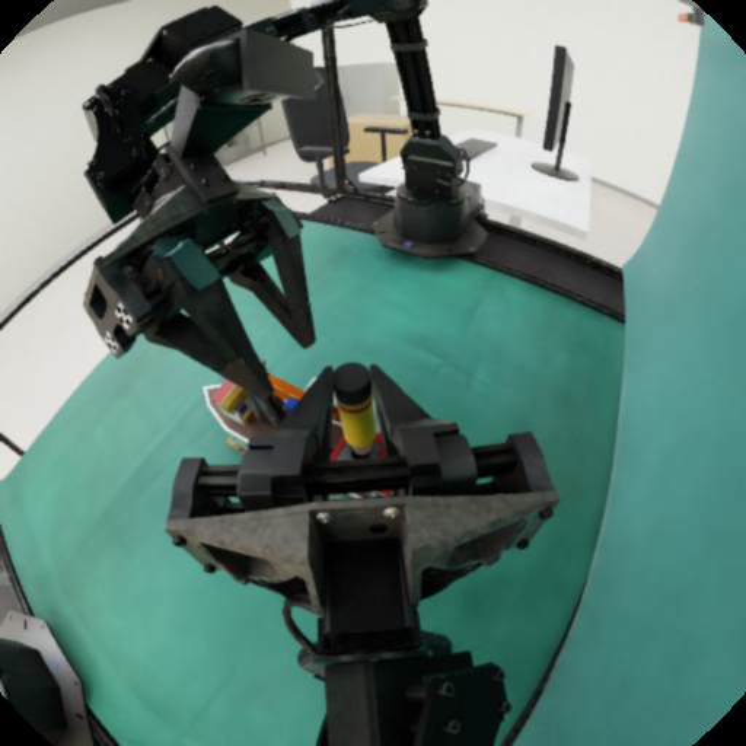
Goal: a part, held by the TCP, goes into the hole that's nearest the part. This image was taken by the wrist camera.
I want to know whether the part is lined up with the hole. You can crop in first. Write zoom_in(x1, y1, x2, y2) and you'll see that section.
zoom_in(280, 360, 430, 510)
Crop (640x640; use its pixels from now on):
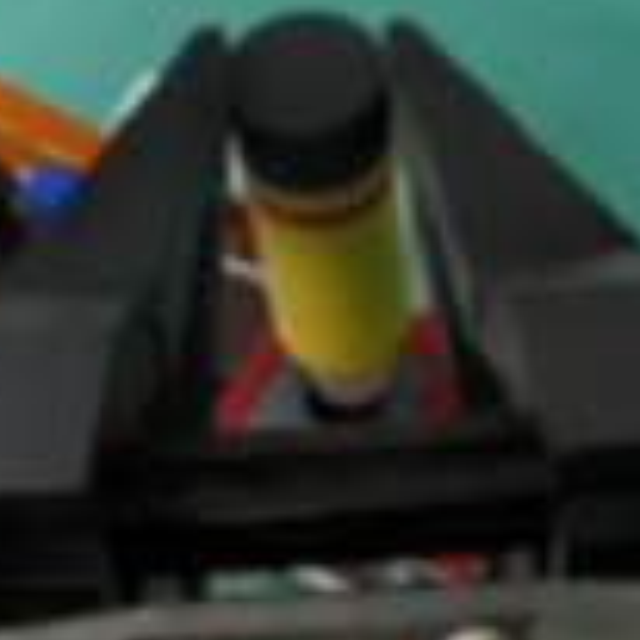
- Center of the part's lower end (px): (352, 378)
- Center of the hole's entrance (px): (343, 394)
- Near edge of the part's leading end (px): (357, 409)
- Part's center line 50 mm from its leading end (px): (326, 215)
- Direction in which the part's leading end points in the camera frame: [0.05, 0.67, 0.74]
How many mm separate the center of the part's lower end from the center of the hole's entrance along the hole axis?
Unclear from this far: probably 0 to 25 mm. A closer look would help.
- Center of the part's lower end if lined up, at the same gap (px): (343, 391)
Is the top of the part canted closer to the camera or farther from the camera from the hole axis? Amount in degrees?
Farther, 3°
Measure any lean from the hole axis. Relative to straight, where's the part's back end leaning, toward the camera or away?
It's leaning away from the camera.
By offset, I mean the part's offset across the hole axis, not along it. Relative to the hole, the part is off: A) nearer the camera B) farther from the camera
B
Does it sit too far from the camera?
Yes.
